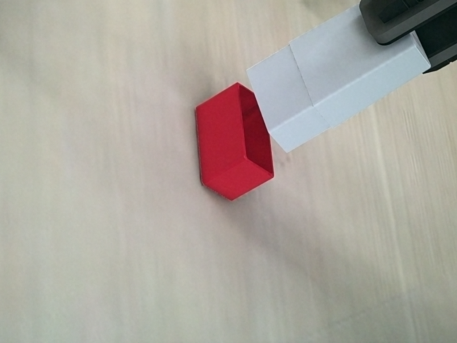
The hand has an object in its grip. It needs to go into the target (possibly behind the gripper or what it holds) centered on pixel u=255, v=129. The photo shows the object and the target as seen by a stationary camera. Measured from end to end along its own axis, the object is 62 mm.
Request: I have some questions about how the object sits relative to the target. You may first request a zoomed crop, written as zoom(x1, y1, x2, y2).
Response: zoom(160, 0, 410, 250)
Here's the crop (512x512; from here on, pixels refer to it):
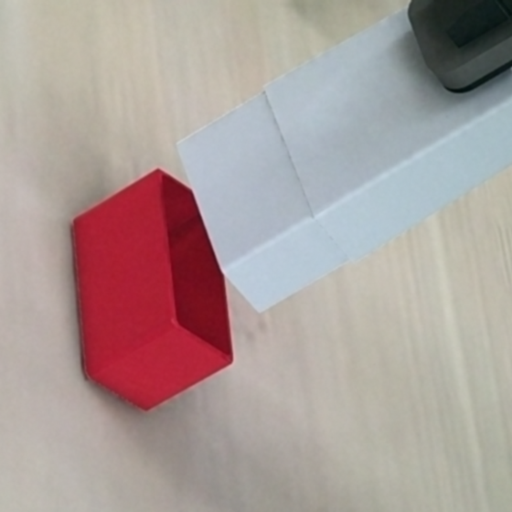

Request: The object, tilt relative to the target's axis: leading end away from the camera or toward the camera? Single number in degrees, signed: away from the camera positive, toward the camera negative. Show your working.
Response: If it were straight, the object would be seen about 62° from end-on
It's seen about 79° from end-on
Its back end leans 79 - 62 = 17° away from the camera, so its leading end points toward the camera
Answer: -17

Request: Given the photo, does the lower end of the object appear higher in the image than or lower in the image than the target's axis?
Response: Higher

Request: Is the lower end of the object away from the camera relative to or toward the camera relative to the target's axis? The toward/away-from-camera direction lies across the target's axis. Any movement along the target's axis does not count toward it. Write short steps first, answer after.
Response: Leading end at (217, 227), target at (195, 264)
Gap along the axis ≈ 9.6 mm
Pushed straight in, it lands at (177, 251)
Its miss has a component of 9.2 px toward the camera
Scale that way ≈ 2.59 px/mm
Offset = 9.2 / 2.59 = 3.6 mm
Answer: Toward
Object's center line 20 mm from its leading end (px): (310, 172)
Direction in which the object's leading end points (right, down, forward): [-0.84, 0.49, 0.23]
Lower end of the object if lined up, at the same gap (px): (235, 241)
